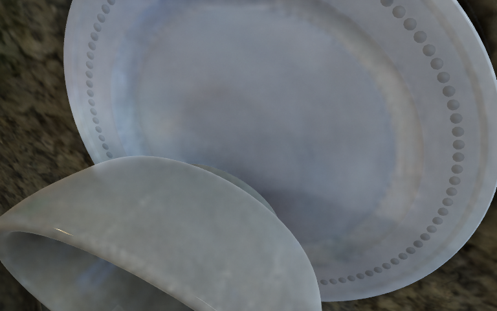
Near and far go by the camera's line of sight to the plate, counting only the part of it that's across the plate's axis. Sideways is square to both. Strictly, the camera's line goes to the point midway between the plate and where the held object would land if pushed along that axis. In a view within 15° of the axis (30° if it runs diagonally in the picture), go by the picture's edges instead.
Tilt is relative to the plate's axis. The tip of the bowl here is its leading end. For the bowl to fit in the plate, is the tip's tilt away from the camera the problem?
No

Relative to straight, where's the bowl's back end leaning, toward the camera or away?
It's leaning away from the camera.

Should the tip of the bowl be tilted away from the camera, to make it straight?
Yes

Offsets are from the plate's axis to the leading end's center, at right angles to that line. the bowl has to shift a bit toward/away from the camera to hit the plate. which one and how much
toward, 32.9 mm
